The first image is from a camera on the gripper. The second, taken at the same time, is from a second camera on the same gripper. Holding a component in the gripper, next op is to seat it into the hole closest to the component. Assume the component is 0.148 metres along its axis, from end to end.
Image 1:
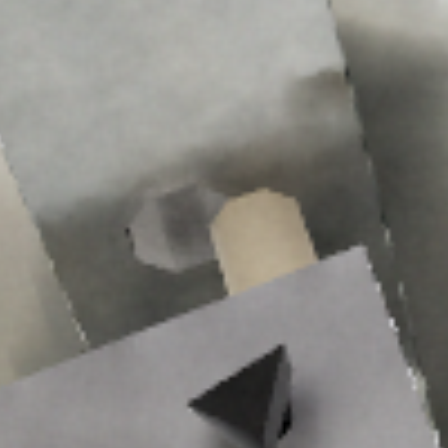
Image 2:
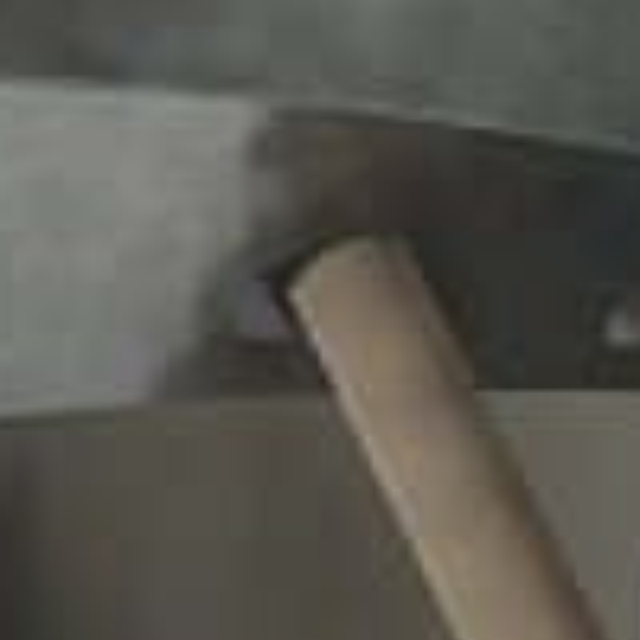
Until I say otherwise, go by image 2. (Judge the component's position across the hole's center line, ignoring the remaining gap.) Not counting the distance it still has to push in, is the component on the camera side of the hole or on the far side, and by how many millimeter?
On the camera side, 7 mm.
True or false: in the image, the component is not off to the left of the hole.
True
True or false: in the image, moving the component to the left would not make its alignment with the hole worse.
True
